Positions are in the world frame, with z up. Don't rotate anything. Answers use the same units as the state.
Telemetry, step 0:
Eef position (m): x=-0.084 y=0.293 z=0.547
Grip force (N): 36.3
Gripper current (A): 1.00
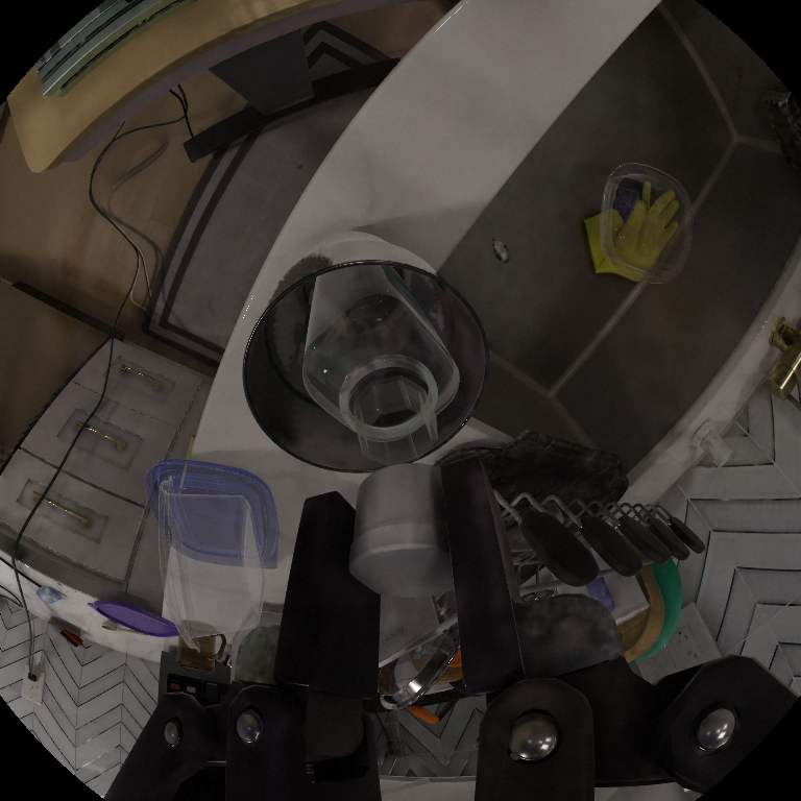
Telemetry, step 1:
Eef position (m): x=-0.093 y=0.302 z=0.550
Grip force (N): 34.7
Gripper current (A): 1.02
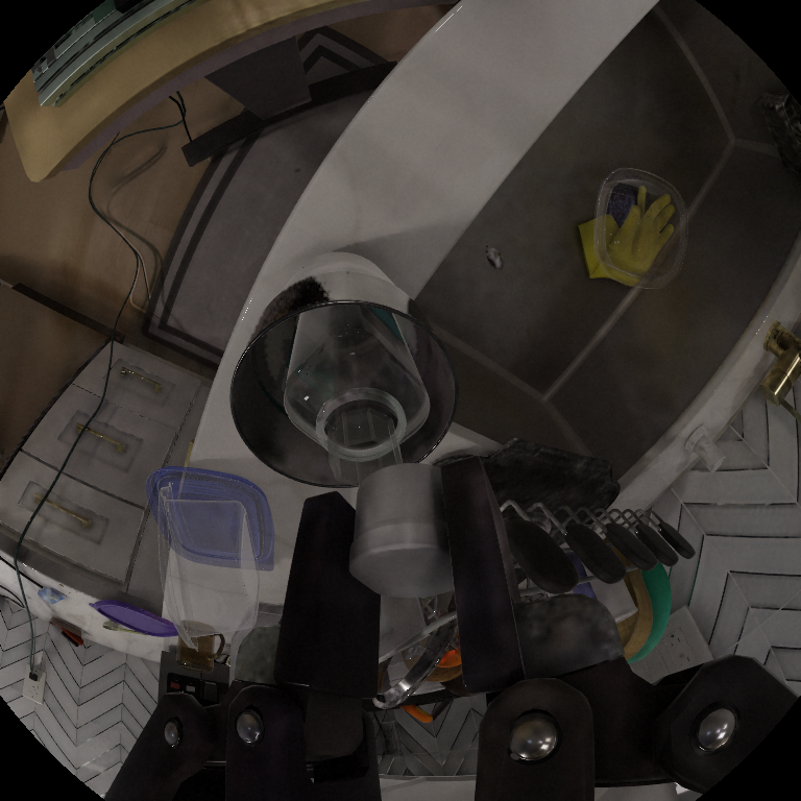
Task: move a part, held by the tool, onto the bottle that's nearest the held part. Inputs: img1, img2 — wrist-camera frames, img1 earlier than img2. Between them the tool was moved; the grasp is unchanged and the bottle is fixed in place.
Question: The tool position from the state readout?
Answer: x=-0.093 y=0.302 z=0.550

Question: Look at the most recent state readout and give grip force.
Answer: 34.7 N
